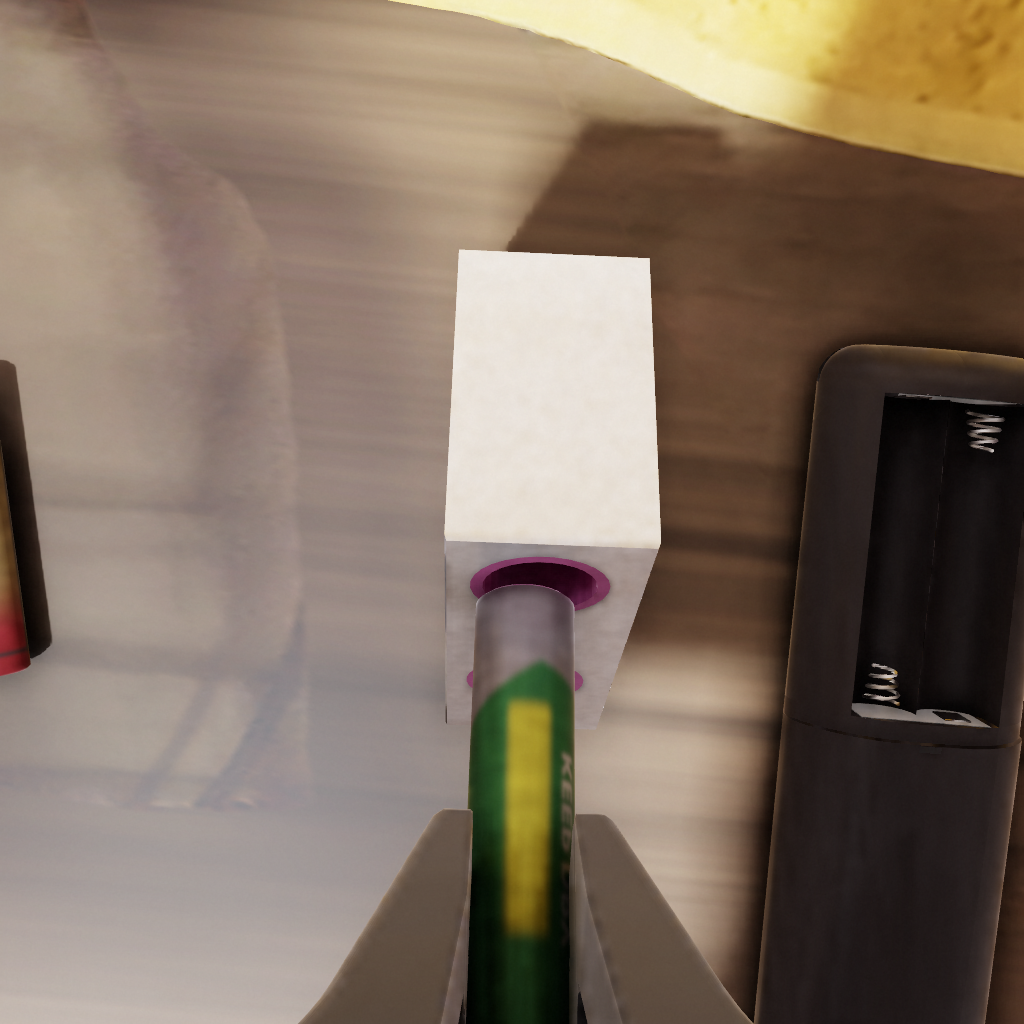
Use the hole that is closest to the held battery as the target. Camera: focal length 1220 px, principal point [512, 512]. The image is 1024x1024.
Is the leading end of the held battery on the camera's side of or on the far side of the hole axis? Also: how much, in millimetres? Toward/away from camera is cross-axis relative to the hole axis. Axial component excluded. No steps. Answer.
far side, 2.3 mm
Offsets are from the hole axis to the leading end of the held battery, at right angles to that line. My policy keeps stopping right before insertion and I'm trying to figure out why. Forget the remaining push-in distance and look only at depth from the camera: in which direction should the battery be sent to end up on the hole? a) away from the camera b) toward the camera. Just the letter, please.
b
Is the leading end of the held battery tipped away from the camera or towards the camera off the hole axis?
away
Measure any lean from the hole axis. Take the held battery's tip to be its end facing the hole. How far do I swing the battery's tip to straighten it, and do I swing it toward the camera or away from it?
2.3°, toward the camera
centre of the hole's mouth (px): [540, 587]
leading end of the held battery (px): [525, 602]
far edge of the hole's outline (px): [539, 609]
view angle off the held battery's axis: 64.2 degrees
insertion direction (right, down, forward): [0.02, -0.88, 0.47]
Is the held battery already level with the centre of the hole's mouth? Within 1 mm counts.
yes
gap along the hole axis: 0.8 mm
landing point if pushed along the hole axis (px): [525, 595]
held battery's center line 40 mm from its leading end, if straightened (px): [518, 1014]
